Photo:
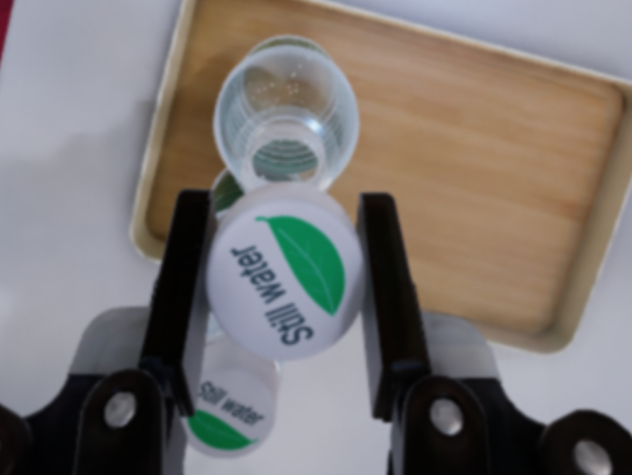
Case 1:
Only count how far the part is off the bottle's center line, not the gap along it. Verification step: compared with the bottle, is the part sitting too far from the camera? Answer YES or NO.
YES

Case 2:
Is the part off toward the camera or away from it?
away

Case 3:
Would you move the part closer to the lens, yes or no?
Yes

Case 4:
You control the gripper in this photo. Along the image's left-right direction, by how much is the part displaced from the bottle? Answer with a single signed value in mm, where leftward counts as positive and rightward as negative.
-1.0 mm

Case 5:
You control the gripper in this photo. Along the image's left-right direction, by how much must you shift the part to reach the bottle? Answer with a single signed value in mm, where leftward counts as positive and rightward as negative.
+1.0 mm

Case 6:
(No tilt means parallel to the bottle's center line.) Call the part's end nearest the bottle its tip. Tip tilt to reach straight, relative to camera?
9° toward the camera.

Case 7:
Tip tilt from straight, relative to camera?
9° away from the camera.
